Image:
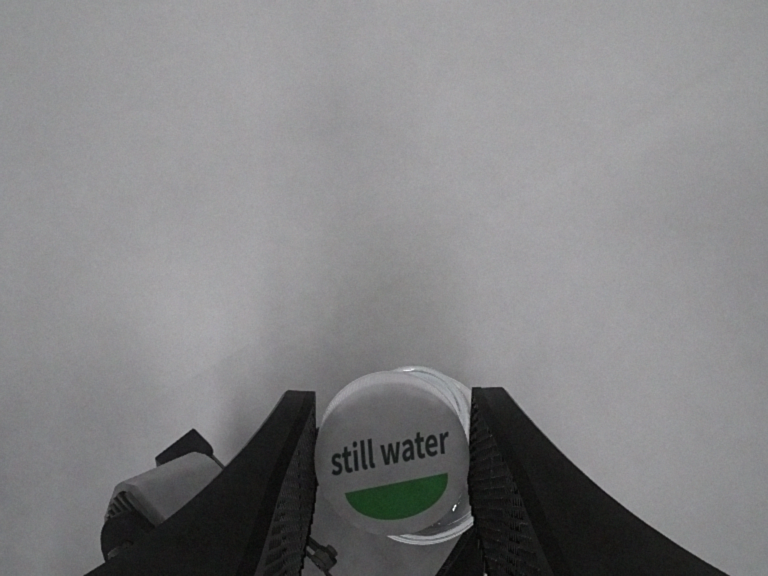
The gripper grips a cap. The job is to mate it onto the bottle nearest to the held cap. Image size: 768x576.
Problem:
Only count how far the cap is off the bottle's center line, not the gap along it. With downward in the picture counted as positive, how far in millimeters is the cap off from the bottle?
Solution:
+8.8 mm

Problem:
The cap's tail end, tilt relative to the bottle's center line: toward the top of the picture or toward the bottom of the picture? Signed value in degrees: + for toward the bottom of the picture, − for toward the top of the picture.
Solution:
26

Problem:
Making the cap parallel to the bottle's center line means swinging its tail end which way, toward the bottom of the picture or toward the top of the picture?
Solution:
Up

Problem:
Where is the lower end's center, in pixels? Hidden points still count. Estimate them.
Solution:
[390, 442]

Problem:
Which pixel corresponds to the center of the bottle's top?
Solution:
[413, 414]

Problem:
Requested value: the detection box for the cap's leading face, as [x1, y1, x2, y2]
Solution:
[318, 370, 463, 513]

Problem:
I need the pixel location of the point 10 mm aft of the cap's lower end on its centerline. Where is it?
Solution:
[392, 457]

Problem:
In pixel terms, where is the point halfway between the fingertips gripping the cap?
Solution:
[391, 431]

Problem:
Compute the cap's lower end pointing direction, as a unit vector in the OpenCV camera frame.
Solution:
[-0.02, -0.04, 1.00]

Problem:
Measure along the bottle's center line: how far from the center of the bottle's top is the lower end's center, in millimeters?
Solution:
Hard to tell from nearly end-on: probably 9 to 25 mm. A side view would settle it.

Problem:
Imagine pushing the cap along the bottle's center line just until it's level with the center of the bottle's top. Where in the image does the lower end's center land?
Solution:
[394, 451]

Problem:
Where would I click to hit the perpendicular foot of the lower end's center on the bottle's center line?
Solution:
[411, 401]

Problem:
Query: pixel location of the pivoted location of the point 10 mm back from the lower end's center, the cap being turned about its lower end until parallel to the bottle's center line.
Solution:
[387, 435]
